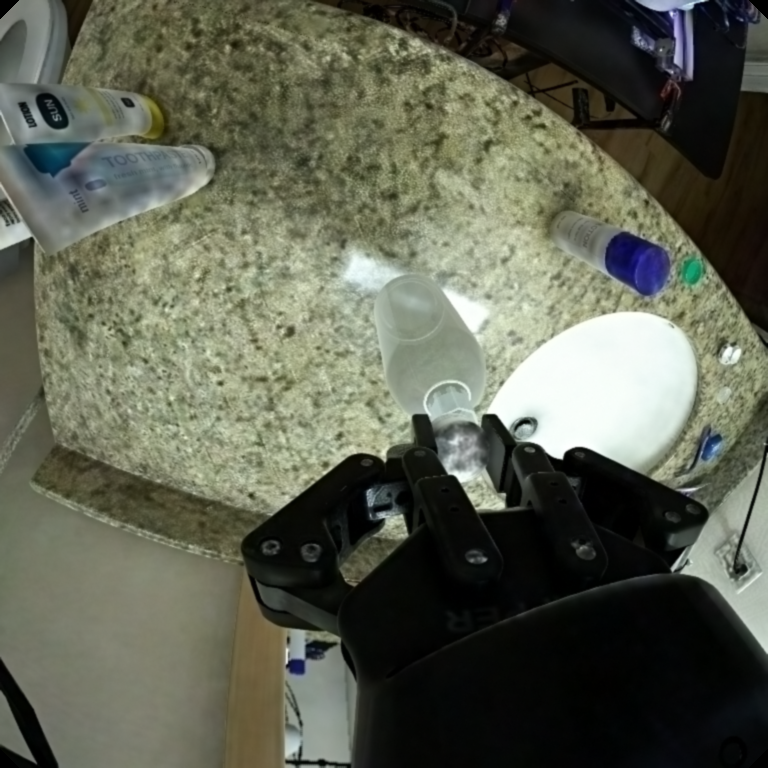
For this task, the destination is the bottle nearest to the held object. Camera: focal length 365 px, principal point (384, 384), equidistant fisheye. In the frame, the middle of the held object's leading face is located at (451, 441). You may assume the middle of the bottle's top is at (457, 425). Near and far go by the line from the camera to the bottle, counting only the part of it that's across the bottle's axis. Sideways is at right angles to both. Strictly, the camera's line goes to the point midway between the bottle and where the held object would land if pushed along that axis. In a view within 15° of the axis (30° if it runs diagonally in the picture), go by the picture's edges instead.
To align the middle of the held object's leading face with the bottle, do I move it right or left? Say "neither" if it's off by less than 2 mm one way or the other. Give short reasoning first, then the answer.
Leading end at (451, 441), bottle at (457, 425)
Gap along the axis ≈ 11.3 mm
Pushed straight on, it lands at (446, 427)
Its miss has a component of 10.1 px left
Scale that way ≈ 1.95 px/mm
Offset = 10.1 / 1.95 = 5.2 mm
Answer: Right
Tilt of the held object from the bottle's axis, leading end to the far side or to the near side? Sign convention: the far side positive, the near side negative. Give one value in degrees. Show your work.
If it were straight, the held object would be seen about 45° from end-on
It's seen about 17° from end-on
Its back end leans 45 - 17 = 28° to the near side, so its leading end points to the far side
Answer: 28
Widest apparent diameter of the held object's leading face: 58 px
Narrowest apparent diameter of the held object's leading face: 55 px
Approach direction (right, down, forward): [-0.09, -0.55, 0.83]
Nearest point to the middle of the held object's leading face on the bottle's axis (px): (462, 440)
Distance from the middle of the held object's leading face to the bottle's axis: 5.4 mm
